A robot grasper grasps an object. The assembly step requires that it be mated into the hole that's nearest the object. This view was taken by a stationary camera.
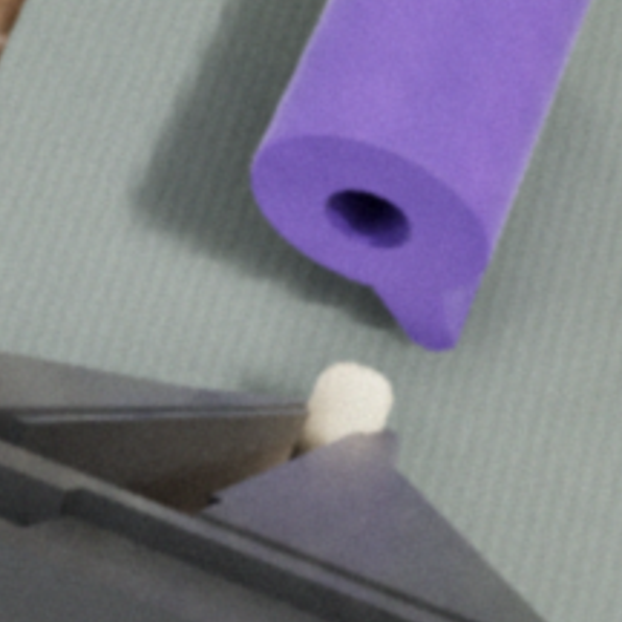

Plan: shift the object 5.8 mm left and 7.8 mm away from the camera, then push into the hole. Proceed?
No. That move goes the wrong way. Move the object 5.8 mm left and 7.8 mm towards the camera. Then push it straight in.

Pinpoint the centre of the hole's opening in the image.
(367, 220)

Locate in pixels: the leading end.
(362, 374)

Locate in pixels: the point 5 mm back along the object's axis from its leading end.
(345, 415)

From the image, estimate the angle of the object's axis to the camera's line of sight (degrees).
66

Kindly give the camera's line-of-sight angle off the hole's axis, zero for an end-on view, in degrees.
59

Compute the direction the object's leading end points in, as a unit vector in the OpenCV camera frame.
[0.36, -0.88, 0.30]

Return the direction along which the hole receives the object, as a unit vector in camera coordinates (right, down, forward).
[0.36, -0.88, 0.31]

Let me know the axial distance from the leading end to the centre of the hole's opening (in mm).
13.0

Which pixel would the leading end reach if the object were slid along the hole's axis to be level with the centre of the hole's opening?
(403, 275)
